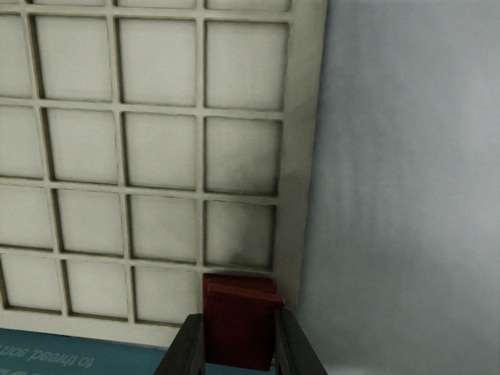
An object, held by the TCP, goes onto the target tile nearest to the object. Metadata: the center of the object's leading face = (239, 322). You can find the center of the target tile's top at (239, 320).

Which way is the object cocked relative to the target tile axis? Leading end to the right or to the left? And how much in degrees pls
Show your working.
Leading end at (239, 322)
10 mm back along its center line: (239, 342)
If it were straight, that would be at (235, 345)
The difference has a component of 3.6 px to the right
At about 3.26 px/mm, that's 3.6 / 3.26 = 1.1 mm
Its back end leans asin(1.1 / 10) = 6° that way, so its leading end points to the left
Answer: 6° left
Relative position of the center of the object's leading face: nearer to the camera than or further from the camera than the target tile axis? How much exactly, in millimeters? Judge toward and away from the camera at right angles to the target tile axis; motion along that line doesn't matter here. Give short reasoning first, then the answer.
Leading end at (239, 322), target tile at (239, 320)
Gap along the axis ≈ 4.0 mm
Pushed straight on, it lands at (240, 314)
Its miss has a component of 5.5 px nearer to the camera
Scale that way ≈ 2.4 px/mm
Offset = 5.5 / 2.4 = 2.3 mm
Answer: 2.3 mm nearer
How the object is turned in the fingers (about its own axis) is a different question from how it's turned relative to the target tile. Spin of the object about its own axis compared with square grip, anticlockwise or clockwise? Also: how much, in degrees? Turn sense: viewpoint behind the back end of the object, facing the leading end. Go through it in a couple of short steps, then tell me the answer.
Across its leading end, its midline runs from (203, 316) to (275, 328)
Square in the fingers, that would run from (202, 324) to (275, 321)
So it's rolled about 12° clockwise
Answer: 12° clockwise
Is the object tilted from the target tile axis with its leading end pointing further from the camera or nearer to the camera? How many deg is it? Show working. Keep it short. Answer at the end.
If it were straight, the object would be seen about 40° from end-on
It's seen about 33° from end-on
Its back end leans 40 - 33 = 7° nearer to the camera, so its leading end points further from the camera
Answer: 7° further
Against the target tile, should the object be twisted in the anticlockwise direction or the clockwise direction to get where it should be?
anticlockwise
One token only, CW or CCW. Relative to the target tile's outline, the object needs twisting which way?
CCW
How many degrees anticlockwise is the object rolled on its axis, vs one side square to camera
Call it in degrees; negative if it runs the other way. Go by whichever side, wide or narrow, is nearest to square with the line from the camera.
-12
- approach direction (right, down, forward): [0.09, -0.24, 0.97]
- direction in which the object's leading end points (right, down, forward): [-0.04, -0.14, 0.99]
